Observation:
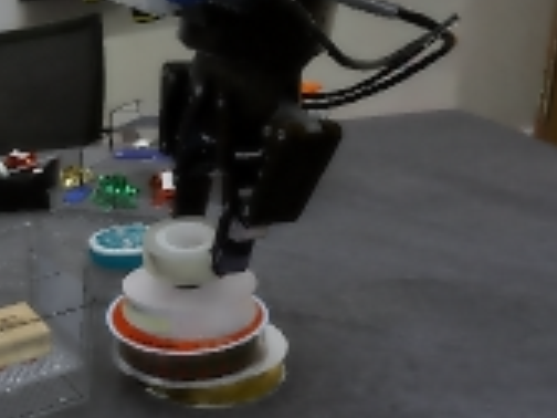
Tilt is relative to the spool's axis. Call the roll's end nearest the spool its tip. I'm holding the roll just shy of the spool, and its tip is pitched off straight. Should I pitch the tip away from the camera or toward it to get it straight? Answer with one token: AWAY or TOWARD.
TOWARD
